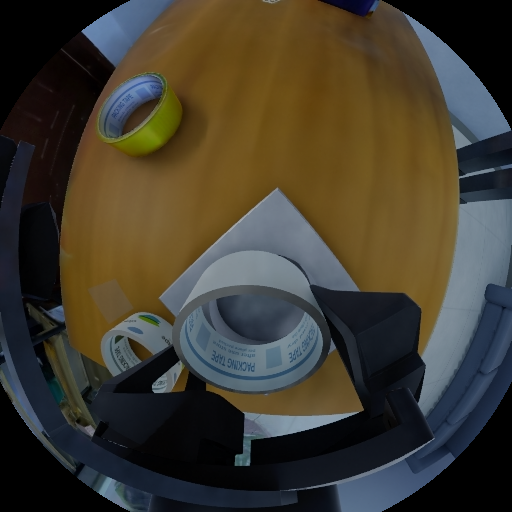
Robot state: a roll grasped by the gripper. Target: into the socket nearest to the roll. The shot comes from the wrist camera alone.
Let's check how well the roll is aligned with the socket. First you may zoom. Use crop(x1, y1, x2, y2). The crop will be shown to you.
crop(140, 190, 360, 410)
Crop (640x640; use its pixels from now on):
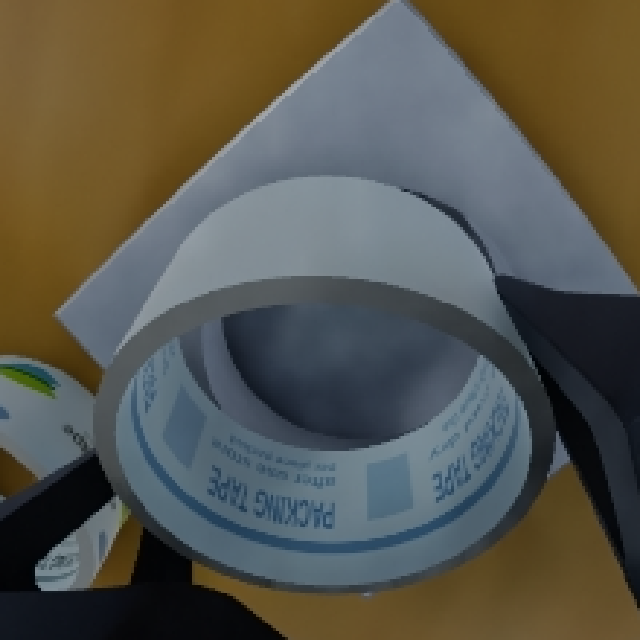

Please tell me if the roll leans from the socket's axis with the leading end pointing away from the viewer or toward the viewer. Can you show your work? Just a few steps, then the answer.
If it were straight, the roll would be seen about 22° from end-on
It's seen about 35° from end-on
Its rear end leans 35 - 22 = 13° away from the viewer, so its leading end points toward the viewer
Answer: Toward

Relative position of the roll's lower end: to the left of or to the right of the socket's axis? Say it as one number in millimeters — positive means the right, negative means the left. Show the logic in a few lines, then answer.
Leading end at [329, 342], socket at [365, 350]
Gap along the axis ≈ 12.1 mm
Pushed straight in, it lands at [330, 325]
Its miss has a component of 34.7 px to the left
Scale that way ≈ 3.77 px/mm
Offset = 34.7 / 3.77 = 9.2 mm
Answer: -9.2

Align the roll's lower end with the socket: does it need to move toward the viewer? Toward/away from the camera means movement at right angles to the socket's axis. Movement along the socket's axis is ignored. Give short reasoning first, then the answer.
Leading end at [329, 342], socket at [365, 350]
Gap along the axis ≈ 12.1 mm
Pushed straight in, it lands at [330, 325]
Its miss has a component of 26.0 px toward the viewer
Scale that way ≈ 3.47 px/mm
Offset = 26.0 / 3.47 = 7.5 mm
Answer: No

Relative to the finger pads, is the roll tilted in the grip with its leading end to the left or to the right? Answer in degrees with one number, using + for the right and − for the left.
+1

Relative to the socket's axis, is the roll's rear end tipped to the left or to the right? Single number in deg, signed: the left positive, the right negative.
+1

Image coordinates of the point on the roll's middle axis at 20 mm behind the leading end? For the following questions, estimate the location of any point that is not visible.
[326, 394]

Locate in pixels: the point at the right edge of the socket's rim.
[525, 339]

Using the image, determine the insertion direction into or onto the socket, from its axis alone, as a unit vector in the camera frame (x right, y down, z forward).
[0.00, -0.11, 0.99]

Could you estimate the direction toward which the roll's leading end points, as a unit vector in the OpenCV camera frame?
[0.02, -0.34, 0.94]

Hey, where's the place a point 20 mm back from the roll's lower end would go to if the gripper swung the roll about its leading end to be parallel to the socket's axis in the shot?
[327, 376]
